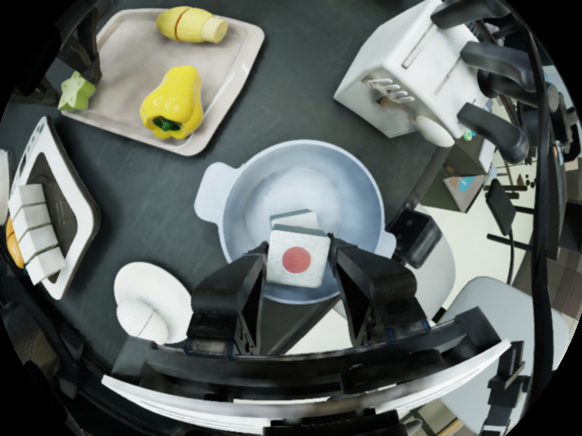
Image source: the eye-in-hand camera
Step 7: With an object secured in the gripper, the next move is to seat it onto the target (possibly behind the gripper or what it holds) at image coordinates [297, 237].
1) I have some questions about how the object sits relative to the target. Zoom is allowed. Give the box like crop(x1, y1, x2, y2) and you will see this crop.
crop(240, 180, 340, 280)
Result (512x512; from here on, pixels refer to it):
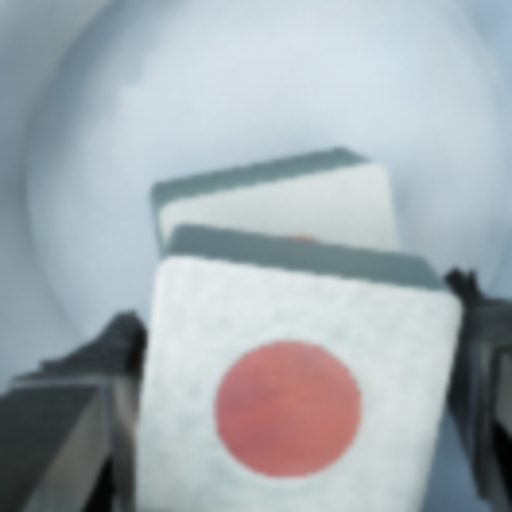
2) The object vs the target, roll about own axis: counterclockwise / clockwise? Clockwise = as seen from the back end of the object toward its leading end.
clockwise
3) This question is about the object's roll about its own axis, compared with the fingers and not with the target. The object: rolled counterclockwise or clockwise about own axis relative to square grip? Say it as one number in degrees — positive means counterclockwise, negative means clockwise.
-12
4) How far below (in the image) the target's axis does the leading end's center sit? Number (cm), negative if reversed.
0.54
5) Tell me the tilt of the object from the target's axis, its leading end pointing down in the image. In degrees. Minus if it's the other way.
0
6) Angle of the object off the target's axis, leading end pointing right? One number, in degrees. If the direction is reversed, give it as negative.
9
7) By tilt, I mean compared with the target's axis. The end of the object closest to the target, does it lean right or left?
It leans right.
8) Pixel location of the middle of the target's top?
(292, 293)
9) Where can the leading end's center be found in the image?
(284, 359)
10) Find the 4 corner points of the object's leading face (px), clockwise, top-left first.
(171, 219), (434, 257), (389, 487), (139, 455)
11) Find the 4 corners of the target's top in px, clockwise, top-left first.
(155, 205), (387, 159), (417, 372), (198, 422)
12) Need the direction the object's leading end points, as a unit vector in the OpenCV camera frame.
[-0.02, -0.16, 0.99]
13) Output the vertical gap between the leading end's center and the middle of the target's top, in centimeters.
1.69 cm
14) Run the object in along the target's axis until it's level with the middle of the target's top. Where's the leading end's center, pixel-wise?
(263, 327)
